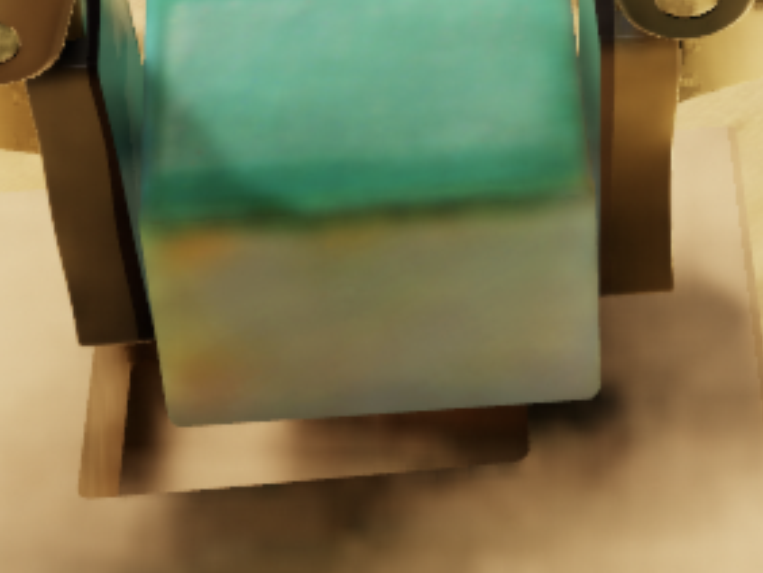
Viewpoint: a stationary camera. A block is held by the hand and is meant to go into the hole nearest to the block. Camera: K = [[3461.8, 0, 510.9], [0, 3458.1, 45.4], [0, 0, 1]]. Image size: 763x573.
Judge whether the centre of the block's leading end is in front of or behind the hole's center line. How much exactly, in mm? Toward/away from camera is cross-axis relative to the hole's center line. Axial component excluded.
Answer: 2 mm behind

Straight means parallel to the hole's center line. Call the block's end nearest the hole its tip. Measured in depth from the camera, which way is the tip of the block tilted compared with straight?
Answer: Away from the camera

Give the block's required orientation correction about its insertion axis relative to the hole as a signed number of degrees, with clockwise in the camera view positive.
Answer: 2°

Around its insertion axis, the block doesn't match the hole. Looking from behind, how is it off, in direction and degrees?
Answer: Counter-clockwise by 2°

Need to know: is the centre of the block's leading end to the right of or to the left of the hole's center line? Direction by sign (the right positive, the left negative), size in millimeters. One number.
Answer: 8

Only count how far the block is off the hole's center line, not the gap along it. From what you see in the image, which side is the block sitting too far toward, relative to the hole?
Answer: The right

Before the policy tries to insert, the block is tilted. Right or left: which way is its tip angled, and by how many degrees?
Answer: Left, 3 degrees

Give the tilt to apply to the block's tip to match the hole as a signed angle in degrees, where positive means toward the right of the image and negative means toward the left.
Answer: +3°
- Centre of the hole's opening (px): [307, 345]
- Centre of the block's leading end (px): [379, 281]
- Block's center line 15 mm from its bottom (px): [368, 162]
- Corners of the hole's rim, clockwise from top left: [106, 241], [519, 202], [529, 460], [73, 501]
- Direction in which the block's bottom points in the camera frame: [0.04, 0.78, 0.63]
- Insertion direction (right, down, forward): [0.10, 0.82, 0.56]
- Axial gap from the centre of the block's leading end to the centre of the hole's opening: 5 mm
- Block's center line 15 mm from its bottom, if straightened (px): [359, 154]
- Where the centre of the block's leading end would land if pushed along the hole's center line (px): [385, 319]
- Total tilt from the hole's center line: 6°
